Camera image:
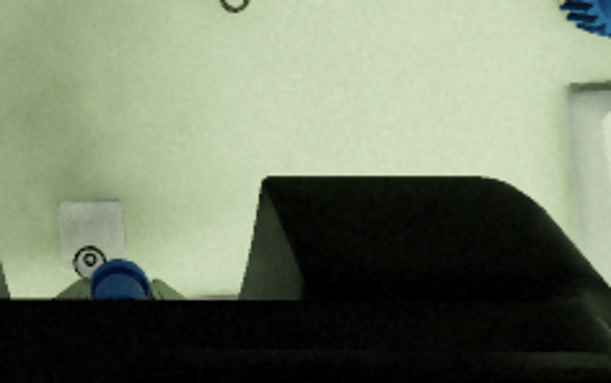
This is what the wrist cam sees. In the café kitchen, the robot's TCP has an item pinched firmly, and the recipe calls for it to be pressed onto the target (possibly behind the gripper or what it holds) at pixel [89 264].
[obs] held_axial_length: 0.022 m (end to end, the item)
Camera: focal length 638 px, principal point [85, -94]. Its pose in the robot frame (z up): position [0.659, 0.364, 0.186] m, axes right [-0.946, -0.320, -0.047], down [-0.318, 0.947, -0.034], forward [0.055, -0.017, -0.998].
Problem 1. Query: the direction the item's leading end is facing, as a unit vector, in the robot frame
[0.00, 0.03, -1.00]
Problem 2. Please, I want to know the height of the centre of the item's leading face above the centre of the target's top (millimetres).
12 mm
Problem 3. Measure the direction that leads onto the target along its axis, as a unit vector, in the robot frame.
[0.00, 0.00, -1.00]
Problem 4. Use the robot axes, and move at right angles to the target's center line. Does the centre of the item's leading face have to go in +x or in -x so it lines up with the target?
+x
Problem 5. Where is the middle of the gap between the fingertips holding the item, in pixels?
[116, 296]
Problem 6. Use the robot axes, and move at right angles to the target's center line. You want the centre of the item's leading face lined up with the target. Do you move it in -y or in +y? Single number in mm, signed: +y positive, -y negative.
3
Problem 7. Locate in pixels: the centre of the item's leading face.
[119, 290]
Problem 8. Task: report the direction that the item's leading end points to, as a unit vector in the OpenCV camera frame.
[0.04, 0.06, 1.00]
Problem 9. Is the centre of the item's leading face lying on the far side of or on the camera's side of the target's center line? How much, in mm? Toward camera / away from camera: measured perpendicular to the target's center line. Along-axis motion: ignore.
camera's side, 1 mm
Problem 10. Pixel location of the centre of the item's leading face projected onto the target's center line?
[87, 292]
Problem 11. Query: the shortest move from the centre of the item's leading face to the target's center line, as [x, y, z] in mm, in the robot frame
[6.7, 2.8, 0.0]
